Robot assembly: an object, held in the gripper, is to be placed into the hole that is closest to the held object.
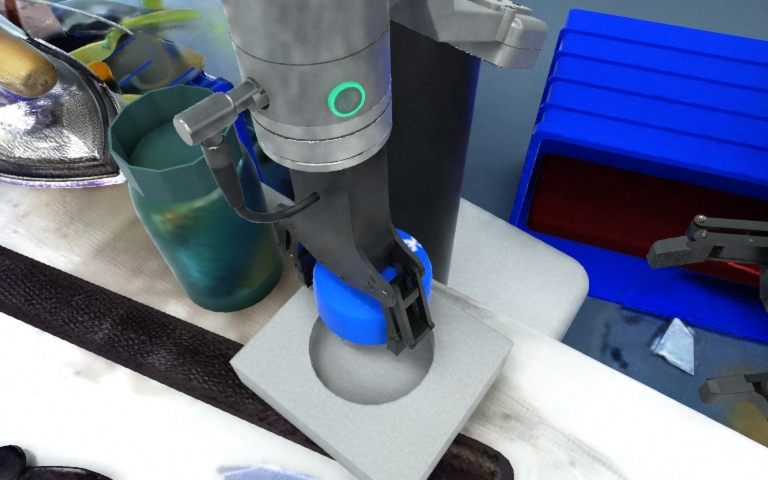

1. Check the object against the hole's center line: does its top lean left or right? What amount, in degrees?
0 degrees
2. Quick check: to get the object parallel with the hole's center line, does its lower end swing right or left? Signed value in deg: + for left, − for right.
0
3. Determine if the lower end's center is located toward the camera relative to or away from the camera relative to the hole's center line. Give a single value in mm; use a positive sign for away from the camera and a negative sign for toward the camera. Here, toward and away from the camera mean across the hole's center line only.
32
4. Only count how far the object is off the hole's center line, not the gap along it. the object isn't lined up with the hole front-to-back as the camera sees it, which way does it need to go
forward, toward the camera
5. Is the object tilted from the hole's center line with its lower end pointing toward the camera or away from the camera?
Toward
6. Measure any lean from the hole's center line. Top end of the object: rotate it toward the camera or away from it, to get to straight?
Toward
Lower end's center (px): (372, 294)
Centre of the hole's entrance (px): (371, 343)
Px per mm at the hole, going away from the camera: 1.5
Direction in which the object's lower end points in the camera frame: [0.02, 0.63, 0.78]
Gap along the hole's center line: 4 mm
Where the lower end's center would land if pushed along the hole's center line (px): (372, 297)
